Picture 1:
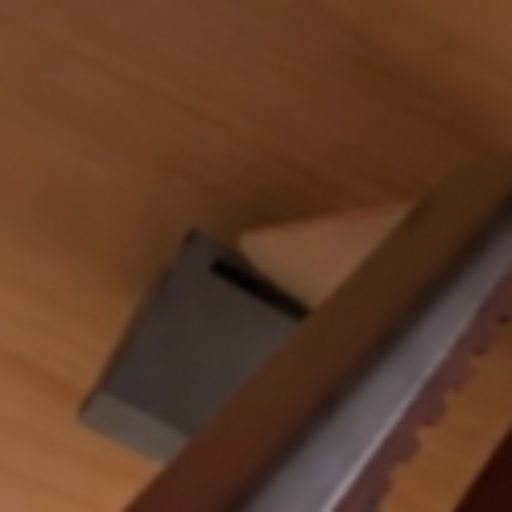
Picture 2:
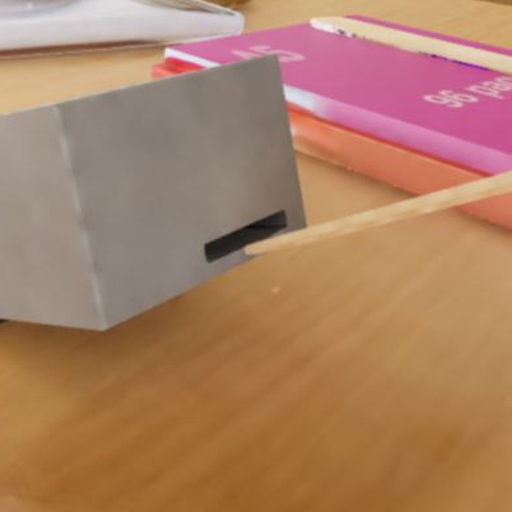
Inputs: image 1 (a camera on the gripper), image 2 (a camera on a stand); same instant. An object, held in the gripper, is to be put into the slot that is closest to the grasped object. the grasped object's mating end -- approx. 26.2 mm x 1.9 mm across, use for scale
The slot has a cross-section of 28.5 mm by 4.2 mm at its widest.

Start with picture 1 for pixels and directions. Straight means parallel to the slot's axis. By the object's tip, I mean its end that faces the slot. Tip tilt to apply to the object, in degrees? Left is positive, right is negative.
-2°
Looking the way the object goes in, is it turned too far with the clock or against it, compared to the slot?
With it
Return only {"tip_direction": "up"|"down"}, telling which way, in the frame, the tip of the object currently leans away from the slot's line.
{"tip_direction": "up"}
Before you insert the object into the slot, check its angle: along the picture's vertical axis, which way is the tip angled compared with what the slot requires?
Up
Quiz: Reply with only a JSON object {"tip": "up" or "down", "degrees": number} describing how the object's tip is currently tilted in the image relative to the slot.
{"tip": "up", "degrees": 16}
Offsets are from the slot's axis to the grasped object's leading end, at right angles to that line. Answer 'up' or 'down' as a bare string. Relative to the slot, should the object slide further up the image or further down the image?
down
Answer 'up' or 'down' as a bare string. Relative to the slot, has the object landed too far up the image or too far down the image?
up
